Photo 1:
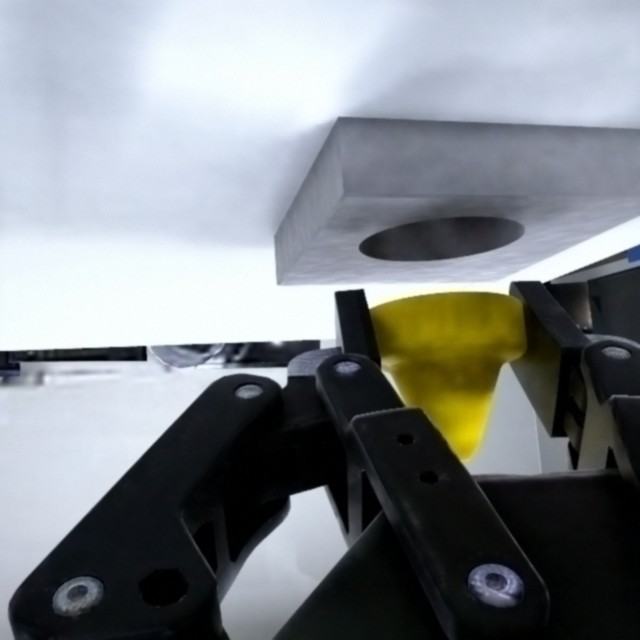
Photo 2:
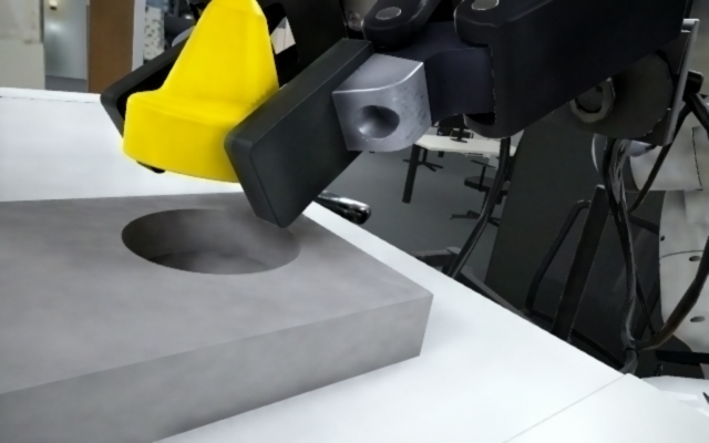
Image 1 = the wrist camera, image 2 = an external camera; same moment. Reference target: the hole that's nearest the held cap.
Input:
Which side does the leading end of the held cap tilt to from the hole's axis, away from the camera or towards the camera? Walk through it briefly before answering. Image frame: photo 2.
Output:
If it were straight, the held cap would be seen about 76° from end-on
It's seen about 80° from end-on
Its back end leans 80 - 76 = 4° away from the camera, so its leading end points towards the camera
Final answer: towards
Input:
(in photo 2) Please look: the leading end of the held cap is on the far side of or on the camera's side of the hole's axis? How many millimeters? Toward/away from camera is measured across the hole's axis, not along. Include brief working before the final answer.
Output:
Photo 2: leading end at (215, 162), hole at (215, 237)
Photo 1: leading end at (439, 312), hole at (440, 241)
Let g be the gap along the axis, d the offset away from photo 2's camera, and s the offset to the right in photo 2
s ≈ -1.5 mm
In photo 2 it looks 16.5 mm out along the axis: 0.93 g + 0.36 d = 16.5
In photo 1 it looks -1.7 mm across the axis (right is positive): -0.64 d + 0.77 s = -1.7
Solving: g = 17.4 mm, d = 0.9 mm
Final answer: far side, 0.9 mm
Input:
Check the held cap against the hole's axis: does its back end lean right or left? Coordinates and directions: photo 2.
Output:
right
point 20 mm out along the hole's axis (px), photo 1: (447, 322)
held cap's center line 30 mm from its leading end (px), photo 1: (451, 438)
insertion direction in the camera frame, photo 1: [-0.06, -0.99, 0.15]
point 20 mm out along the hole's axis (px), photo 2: (223, 152)
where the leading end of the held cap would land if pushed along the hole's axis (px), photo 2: (208, 235)
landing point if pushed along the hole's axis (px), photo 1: (433, 242)
